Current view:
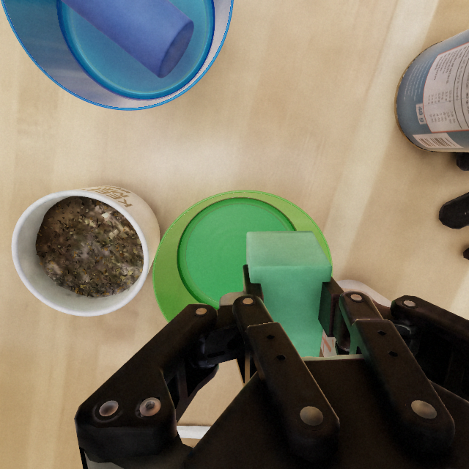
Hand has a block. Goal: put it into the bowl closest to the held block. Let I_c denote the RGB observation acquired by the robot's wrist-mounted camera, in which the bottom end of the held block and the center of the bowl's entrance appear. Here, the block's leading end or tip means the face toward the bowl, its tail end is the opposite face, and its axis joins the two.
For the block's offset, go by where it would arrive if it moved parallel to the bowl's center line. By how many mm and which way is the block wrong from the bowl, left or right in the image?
19 mm right

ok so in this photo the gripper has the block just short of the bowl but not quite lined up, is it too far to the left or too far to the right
too far to the right

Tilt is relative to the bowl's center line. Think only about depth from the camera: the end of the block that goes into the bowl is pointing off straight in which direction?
Toward the camera

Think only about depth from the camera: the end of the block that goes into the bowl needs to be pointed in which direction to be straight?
Away from the camera

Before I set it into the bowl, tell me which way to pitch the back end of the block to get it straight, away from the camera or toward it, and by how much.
Toward the camera by 9°

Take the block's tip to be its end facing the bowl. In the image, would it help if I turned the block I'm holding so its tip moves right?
No

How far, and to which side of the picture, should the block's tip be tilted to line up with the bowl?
4° to the left

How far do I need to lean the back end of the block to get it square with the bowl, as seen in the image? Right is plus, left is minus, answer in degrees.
4°
